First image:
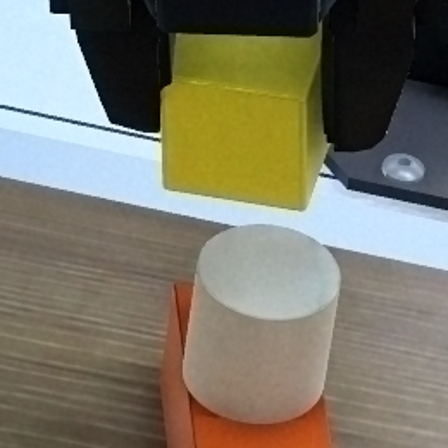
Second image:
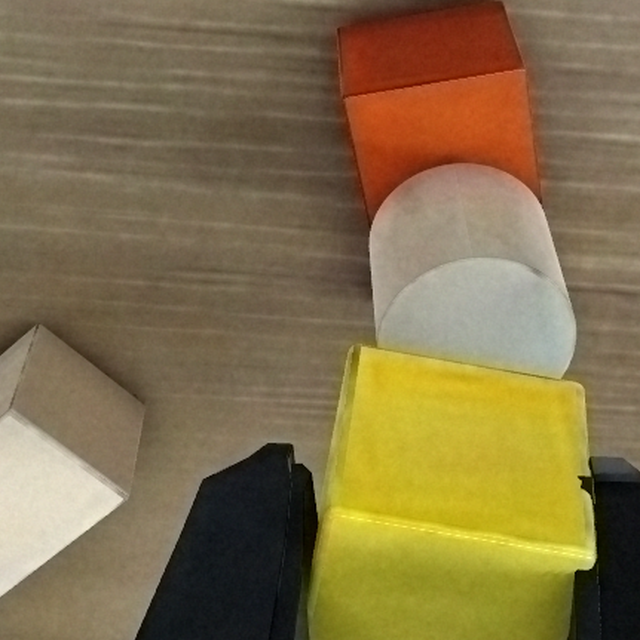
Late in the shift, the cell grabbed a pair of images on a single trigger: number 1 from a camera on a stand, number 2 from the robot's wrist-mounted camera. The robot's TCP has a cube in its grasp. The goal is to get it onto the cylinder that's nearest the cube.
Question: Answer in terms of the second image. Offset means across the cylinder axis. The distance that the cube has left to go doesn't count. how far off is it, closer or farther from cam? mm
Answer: closer, 3.9 mm

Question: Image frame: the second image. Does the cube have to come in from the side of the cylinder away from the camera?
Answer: No

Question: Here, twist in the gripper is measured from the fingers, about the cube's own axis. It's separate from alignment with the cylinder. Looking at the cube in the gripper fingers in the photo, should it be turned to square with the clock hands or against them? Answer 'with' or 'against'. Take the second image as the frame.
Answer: against

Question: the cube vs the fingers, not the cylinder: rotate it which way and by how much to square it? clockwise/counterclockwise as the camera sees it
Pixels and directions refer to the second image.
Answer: counterclockwise, 11°

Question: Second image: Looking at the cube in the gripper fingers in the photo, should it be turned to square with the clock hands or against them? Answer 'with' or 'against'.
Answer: against

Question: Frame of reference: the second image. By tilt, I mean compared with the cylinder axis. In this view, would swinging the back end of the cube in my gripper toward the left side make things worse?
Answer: Yes

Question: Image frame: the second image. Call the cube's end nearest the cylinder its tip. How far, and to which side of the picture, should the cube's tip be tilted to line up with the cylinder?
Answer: 7° to the left

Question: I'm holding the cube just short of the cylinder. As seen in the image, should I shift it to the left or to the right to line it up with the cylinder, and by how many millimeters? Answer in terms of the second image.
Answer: To the right, 6.6 mm

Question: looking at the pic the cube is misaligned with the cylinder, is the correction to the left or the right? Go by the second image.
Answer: to the right
